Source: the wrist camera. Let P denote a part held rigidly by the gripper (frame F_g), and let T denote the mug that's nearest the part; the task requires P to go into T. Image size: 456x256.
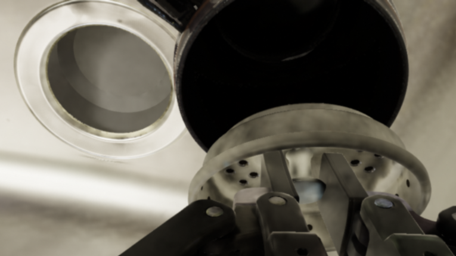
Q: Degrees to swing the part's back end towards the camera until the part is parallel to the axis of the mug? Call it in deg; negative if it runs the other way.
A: 17
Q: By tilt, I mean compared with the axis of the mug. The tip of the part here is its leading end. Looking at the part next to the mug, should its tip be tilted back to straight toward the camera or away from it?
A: Its tip should be tilted back away from the camera.
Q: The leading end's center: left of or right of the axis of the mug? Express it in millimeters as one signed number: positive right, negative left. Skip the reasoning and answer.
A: 0.1
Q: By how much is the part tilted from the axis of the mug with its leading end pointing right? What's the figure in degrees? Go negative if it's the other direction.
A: 4
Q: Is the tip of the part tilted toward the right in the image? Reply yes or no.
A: yes
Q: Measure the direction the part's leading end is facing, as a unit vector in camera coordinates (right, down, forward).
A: [0.05, -0.85, 0.53]
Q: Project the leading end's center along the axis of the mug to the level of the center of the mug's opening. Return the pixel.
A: (296, 138)
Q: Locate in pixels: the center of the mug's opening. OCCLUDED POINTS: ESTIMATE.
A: (289, 95)
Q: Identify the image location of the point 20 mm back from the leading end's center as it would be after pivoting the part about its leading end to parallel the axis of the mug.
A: (305, 190)
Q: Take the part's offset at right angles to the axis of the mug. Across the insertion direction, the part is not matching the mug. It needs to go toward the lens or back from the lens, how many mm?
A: Toward the lens, 20.1 mm.
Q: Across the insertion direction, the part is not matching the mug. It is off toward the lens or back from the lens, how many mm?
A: Back from the lens, 20.1 mm.
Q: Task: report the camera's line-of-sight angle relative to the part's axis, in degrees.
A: 56°
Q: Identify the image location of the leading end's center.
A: (299, 154)
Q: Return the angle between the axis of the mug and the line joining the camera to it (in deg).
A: 32°
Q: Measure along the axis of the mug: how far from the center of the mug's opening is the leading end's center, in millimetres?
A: 10.3 mm
